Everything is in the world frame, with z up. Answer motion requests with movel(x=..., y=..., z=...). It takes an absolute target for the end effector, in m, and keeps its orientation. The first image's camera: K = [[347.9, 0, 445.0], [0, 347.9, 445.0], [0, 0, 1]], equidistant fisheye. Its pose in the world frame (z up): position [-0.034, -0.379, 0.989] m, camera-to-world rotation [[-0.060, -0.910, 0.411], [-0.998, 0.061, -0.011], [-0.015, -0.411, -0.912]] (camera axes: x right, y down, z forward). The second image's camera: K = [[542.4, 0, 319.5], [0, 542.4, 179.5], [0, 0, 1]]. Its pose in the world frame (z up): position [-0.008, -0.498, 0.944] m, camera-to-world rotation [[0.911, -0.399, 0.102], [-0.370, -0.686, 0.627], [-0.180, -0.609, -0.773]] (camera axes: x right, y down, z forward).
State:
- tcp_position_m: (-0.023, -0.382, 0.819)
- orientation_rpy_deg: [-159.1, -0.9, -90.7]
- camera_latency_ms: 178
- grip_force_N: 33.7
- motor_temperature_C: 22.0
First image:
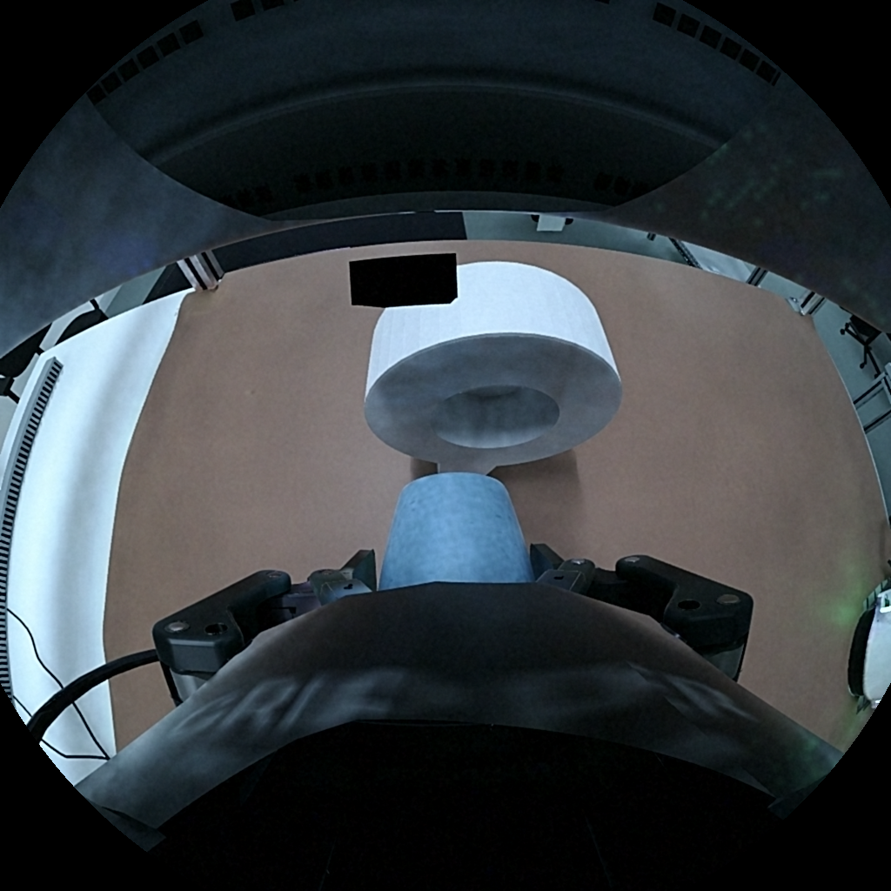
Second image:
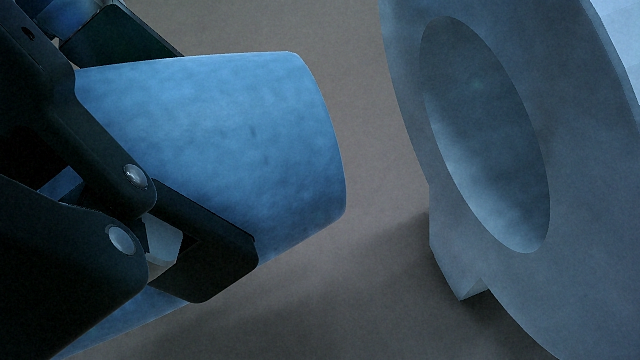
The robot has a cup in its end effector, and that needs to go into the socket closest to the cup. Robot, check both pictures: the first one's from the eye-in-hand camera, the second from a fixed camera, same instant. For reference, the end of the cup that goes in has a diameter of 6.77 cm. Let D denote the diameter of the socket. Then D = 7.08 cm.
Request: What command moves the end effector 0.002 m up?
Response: movel(x=-0.023, y=-0.382, z=0.821)
